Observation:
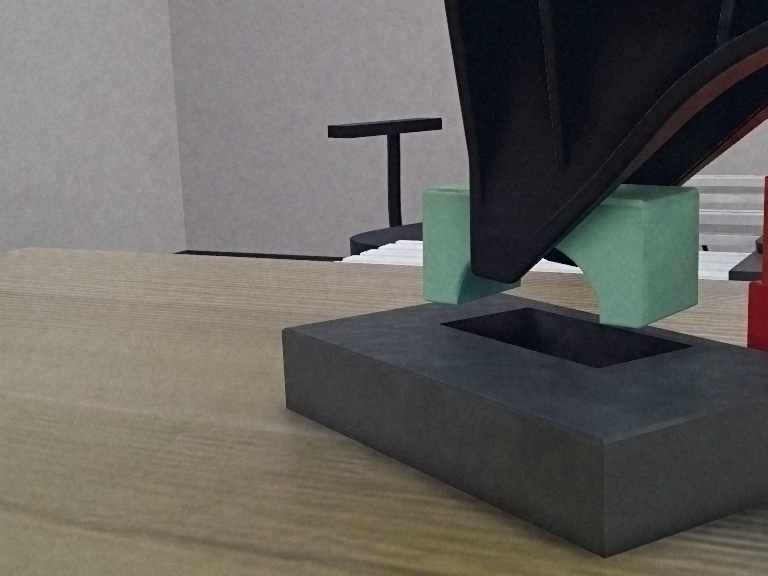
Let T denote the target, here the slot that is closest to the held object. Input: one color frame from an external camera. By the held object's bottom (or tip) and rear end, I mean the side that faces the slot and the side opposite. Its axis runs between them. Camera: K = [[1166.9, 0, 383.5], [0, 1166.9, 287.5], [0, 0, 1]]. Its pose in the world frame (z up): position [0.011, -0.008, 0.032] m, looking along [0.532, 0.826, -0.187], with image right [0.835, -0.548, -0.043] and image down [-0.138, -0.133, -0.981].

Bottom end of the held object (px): (556, 303)
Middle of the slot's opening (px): (559, 334)
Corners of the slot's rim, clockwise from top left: (437, 323), (528, 307), (695, 346), (597, 368)
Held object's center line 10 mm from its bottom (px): (556, 263)
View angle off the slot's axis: 77 deg
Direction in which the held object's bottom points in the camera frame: [0.03, 0.98, 0.19]
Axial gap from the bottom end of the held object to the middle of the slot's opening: 9 mm
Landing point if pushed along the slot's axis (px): (557, 339)
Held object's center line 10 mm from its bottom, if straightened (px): (556, 263)
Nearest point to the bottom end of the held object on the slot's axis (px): (558, 299)
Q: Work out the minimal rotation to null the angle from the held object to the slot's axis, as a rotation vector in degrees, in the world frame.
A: [0, -1, 0]
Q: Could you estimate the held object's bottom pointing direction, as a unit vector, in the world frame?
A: [-0.01, 0.01, -1.00]
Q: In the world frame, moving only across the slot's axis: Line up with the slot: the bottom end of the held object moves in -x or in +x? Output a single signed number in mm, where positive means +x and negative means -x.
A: 4
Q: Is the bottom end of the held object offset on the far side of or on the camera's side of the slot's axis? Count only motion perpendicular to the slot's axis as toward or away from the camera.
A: Camera's side
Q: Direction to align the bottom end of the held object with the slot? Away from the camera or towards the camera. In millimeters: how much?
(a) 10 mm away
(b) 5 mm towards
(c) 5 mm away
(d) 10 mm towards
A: c
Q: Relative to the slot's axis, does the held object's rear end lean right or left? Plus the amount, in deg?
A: Right, 1 deg
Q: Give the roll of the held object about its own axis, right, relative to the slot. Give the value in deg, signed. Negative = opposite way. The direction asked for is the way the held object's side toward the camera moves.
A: 18
